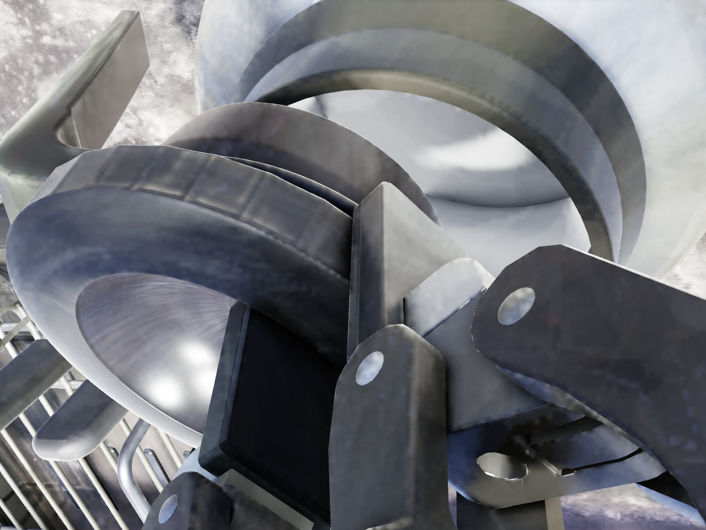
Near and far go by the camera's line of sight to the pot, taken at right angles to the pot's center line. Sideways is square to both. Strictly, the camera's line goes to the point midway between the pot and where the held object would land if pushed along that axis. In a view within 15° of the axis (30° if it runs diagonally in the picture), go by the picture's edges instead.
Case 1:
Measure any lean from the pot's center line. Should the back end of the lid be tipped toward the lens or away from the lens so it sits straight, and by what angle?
Toward the lens, 13°
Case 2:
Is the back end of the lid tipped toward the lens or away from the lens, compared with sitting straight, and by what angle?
Away from the lens, 13°
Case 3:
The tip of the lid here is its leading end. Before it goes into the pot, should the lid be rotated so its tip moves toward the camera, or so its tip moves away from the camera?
It should be rotated so its tip moves away from the camera.
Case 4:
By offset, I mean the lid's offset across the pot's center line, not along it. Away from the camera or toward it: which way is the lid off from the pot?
toward
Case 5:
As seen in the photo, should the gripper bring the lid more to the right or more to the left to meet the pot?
It should bring it more to the right.
